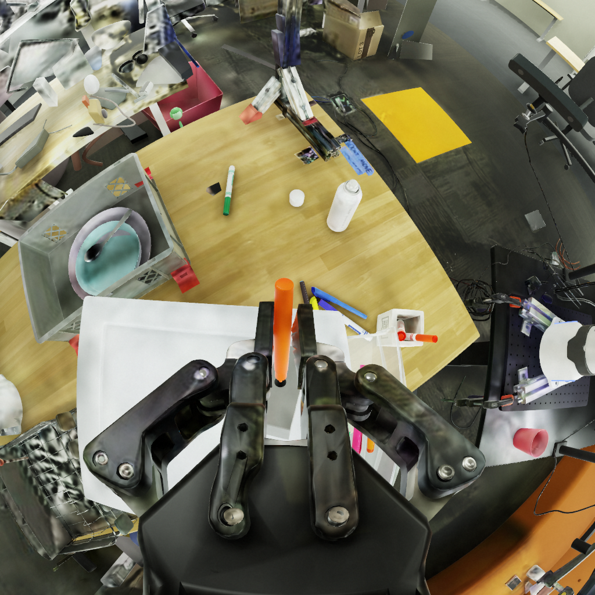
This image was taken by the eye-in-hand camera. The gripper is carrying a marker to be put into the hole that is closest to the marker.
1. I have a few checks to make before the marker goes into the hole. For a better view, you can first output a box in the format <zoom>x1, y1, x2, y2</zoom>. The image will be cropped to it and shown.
<zoom>230, 320, 330, 420</zoom>
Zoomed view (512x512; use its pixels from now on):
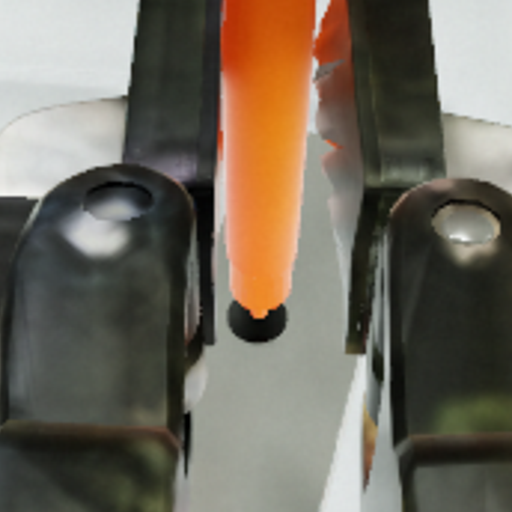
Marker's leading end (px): (259, 313)
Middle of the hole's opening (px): (257, 317)
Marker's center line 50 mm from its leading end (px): (266, 121)
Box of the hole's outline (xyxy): [226, 291, 287, 343]
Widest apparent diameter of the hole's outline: 61 px
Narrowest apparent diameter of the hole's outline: 52 px
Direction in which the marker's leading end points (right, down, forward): [-0.06, 0.66, 0.75]

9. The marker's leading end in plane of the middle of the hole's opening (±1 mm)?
No
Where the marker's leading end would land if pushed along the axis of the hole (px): (256, 371)

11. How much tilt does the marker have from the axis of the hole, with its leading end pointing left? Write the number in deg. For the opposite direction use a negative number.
0

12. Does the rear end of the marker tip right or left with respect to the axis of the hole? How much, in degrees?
0°

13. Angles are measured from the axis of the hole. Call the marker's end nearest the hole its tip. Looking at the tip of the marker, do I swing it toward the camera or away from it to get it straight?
Toward

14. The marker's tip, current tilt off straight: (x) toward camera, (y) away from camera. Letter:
y

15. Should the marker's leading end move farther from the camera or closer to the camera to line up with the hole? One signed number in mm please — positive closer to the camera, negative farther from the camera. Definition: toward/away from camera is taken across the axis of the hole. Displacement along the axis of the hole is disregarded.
-9.4

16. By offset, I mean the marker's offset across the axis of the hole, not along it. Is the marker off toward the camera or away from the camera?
toward the camera
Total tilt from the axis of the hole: 4°
